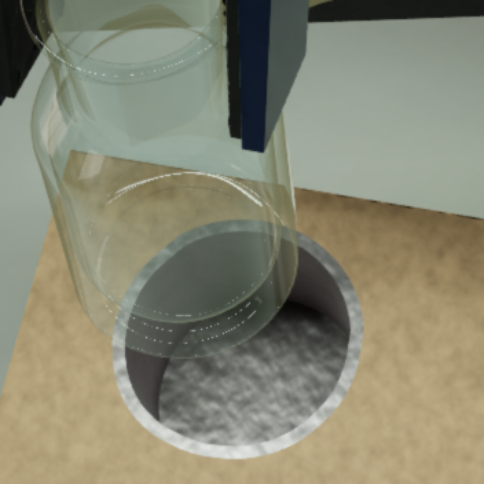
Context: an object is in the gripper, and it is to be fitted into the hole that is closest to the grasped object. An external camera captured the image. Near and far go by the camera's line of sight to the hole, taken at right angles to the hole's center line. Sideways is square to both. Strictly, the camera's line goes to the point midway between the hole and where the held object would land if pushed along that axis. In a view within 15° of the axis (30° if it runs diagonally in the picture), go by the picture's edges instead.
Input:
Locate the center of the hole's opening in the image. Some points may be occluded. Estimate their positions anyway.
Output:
(235, 338)
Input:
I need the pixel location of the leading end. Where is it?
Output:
(185, 263)
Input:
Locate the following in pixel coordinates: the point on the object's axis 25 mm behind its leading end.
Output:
(172, 196)
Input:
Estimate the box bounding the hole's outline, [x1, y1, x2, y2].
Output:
[124, 232, 350, 445]
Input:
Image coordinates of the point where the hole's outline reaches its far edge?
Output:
(193, 241)
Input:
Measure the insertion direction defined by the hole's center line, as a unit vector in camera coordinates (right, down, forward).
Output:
[0.12, 0.34, 0.93]
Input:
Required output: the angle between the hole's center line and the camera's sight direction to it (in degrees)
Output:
21
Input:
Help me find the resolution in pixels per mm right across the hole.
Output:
5.1
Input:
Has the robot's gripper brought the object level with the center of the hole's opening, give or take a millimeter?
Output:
No
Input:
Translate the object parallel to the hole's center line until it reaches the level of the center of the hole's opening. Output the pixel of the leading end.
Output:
(196, 287)
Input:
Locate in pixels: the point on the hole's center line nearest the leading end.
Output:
(225, 314)
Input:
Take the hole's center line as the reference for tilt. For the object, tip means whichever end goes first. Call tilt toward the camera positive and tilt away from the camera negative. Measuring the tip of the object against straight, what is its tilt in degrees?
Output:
+6°
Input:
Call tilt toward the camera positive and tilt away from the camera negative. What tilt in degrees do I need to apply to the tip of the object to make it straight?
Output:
-6°
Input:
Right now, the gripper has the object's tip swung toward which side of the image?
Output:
Left
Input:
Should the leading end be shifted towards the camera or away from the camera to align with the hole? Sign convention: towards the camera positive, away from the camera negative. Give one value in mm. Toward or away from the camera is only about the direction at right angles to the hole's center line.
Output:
13.2
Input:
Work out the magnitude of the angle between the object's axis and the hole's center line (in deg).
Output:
9
